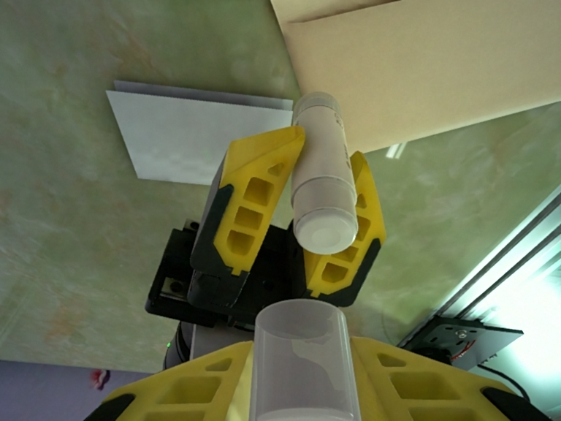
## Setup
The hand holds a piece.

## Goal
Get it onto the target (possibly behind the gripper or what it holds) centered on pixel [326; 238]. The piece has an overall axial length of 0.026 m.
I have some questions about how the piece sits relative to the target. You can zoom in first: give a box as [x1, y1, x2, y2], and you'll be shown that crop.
[160, 141, 440, 421]
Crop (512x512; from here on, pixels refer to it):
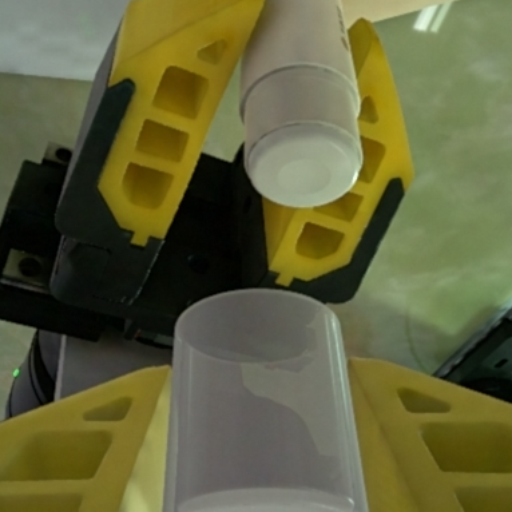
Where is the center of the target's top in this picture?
(305,177)
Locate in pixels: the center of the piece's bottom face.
(257,329)
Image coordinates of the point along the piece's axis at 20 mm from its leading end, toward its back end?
(262,474)
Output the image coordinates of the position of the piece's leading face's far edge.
(262,364)
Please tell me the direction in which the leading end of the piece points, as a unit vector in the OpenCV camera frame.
[0.01, -0.71, 0.71]
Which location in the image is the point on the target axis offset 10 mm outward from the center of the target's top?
(309,220)
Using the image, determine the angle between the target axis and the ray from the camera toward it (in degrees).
49°
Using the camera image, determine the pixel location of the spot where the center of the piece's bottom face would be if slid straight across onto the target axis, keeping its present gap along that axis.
(320,322)
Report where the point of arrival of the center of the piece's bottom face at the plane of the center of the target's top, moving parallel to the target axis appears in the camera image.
(254,186)
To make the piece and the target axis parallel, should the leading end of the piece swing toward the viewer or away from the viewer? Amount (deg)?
away, 1°
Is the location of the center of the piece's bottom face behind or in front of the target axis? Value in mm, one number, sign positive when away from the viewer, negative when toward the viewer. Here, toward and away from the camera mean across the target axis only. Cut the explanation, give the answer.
1.8
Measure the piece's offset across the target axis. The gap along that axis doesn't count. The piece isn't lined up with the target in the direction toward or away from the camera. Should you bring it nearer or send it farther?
Nearer
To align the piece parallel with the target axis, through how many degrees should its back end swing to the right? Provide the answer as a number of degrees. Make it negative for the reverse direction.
-1
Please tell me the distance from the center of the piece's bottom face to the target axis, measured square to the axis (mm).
9.9 mm
